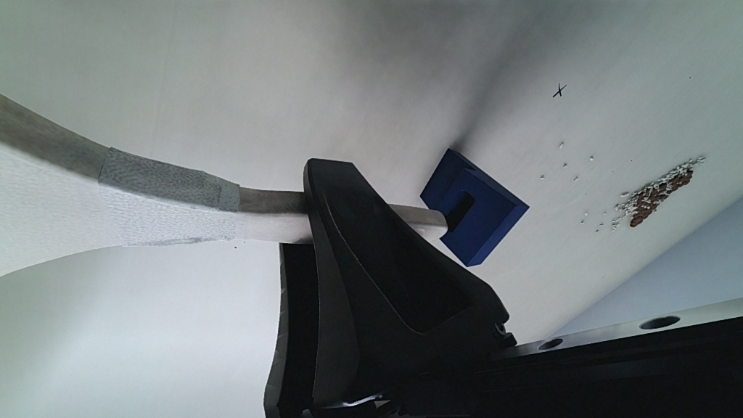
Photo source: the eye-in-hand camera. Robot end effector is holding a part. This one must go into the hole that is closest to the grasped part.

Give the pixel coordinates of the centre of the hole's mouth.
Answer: (456, 211)
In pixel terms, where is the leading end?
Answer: (437, 230)
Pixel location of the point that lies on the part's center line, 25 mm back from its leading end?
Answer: (404, 227)
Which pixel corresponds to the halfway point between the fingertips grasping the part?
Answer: (317, 189)
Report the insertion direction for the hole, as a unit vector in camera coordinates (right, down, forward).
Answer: [0.78, 0.03, 0.63]
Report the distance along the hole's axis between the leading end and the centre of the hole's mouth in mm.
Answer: 12.7 mm
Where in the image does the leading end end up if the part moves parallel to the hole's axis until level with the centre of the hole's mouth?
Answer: (451, 229)
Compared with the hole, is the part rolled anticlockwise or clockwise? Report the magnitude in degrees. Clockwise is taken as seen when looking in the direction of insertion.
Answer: 20° clockwise
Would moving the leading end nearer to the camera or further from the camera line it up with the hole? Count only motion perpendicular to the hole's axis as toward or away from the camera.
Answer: nearer
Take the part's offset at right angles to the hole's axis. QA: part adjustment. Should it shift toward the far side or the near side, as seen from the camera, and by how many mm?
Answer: Near side, 3.7 mm
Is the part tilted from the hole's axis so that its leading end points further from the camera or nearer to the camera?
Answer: nearer
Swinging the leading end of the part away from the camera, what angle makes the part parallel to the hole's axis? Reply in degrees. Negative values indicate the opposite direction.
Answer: +3
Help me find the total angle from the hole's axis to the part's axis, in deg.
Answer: 6
